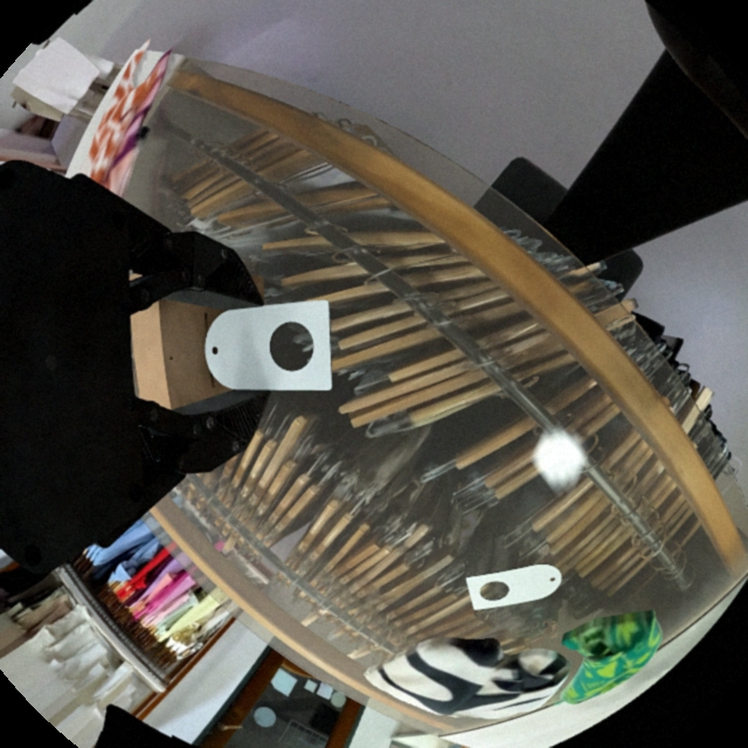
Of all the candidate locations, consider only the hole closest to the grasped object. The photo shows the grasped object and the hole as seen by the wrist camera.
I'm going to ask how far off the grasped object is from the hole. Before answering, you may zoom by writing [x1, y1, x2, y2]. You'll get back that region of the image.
[170, 260, 400, 490]
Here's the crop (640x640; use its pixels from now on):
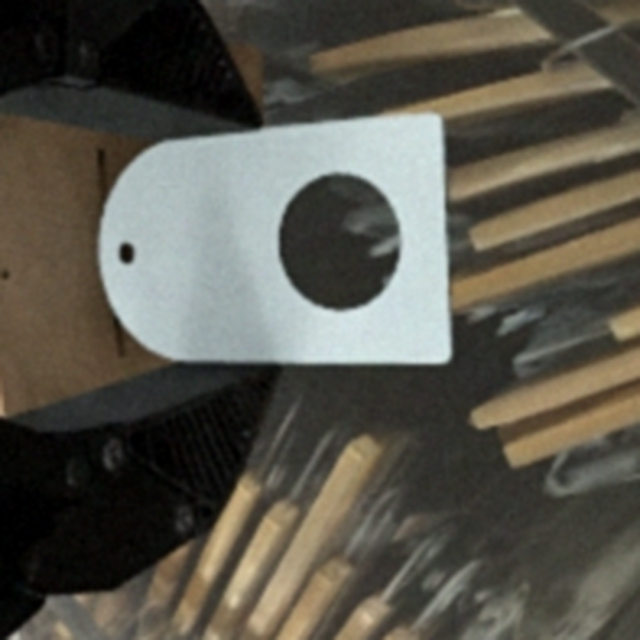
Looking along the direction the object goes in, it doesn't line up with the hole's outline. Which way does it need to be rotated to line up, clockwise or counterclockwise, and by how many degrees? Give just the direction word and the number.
counterclockwise 3.8
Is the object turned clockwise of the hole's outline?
Yes.
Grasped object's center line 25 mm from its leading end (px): (182, 250)
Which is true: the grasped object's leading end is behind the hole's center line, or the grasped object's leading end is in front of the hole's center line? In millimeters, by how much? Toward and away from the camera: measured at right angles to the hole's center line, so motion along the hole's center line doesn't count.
5 mm in front
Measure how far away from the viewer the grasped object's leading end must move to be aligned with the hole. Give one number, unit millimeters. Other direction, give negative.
+5
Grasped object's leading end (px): (100, 254)
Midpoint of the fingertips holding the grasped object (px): (222, 248)
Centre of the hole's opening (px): (109, 254)
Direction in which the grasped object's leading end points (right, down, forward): [-0.98, 0.01, 0.20]
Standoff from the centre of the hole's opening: 1 mm
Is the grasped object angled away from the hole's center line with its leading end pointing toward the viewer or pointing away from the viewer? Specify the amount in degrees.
5.1° toward
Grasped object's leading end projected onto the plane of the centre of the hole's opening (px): (96, 255)
